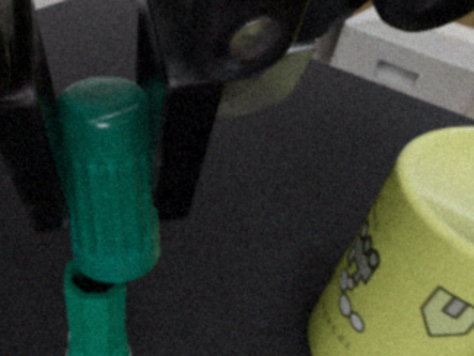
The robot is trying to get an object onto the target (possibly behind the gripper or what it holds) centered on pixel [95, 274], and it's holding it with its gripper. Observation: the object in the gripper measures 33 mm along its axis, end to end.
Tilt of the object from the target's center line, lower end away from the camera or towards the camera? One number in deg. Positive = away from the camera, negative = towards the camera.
-3.7
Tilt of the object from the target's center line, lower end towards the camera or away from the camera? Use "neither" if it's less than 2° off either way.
Towards
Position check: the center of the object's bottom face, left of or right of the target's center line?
Right
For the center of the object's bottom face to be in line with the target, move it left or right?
Left
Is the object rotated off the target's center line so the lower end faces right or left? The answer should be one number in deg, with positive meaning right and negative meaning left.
4.1
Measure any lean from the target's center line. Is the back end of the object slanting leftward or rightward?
It slants leftward.
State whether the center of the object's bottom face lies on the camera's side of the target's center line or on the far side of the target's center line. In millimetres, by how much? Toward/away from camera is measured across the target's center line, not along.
Far side, 2.9 mm
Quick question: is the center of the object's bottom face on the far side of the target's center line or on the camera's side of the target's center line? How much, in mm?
Far side, 2.9 mm
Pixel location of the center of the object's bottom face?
[117, 252]
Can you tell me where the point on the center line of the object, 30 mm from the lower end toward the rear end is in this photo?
[104, 109]
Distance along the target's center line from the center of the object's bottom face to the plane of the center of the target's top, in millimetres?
3.3 mm
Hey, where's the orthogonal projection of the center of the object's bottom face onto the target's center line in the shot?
[94, 263]
